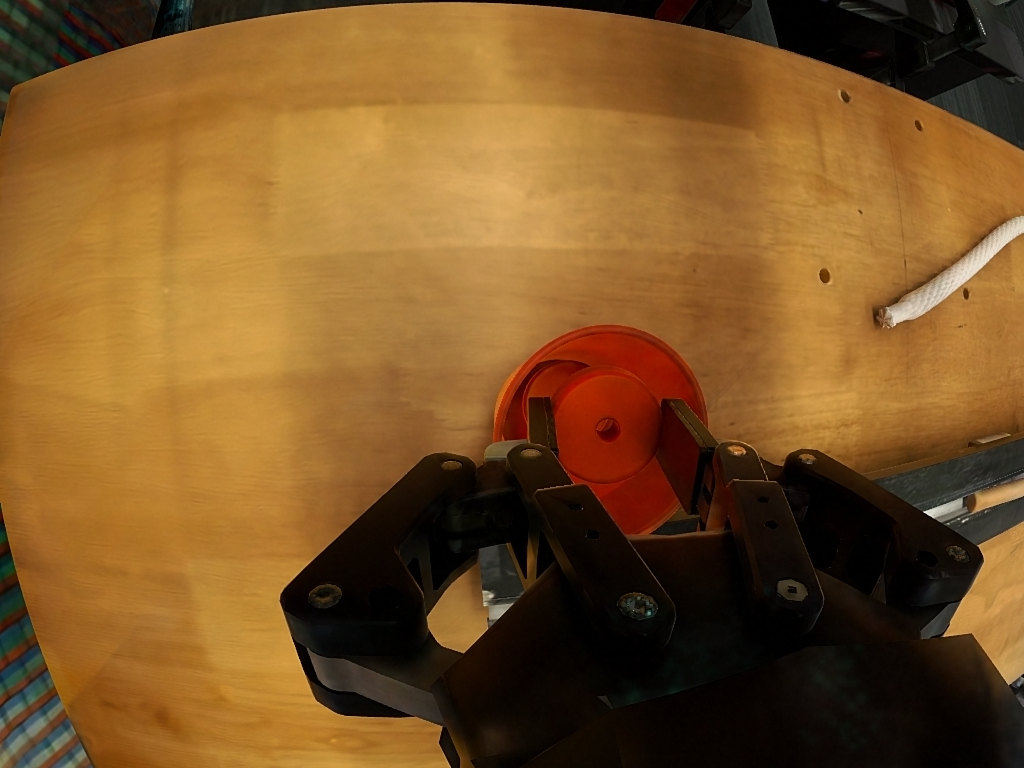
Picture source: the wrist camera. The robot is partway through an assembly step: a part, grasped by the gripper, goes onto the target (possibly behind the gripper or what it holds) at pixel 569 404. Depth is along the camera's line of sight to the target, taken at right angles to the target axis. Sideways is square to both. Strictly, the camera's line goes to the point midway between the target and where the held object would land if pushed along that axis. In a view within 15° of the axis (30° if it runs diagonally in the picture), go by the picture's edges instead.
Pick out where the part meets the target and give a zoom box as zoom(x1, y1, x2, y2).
zoom(490, 310, 710, 530)
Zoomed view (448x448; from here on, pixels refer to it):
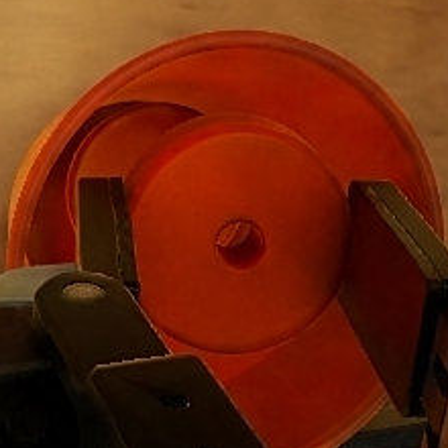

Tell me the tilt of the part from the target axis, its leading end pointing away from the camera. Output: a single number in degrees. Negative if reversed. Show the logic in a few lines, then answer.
Leading end at (227, 225)
10 mm back along its center line: (239, 241)
If it were straight, that would be at (246, 234)
The difference has a component of 3.3 px towards the camera
At about 6.07 px/mm, that's 3.3 / 6.07 = 0.5 mm
Its back end leans asin(0.5 / 10) = 3° that way, so its leading end points away from the camera
Final answer: +3

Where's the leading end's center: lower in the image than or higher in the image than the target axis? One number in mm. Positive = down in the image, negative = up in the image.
+0.2

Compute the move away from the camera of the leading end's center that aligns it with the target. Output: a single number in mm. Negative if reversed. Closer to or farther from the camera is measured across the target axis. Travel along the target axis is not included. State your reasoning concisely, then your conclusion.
Leading end at (227, 225), target at (161, 191)
Gap along the axis ≈ 44.2 mm
Pushed straight on, it lands at (164, 194)
Its miss has a component of 4.1 px away from the camera
Scale that way ≈ 4.76 px/mm
Offset = 4.1 / 4.76 = 0.9 mm
Final answer: -0.9
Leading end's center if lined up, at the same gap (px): (223, 222)
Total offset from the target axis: 0.9 mm
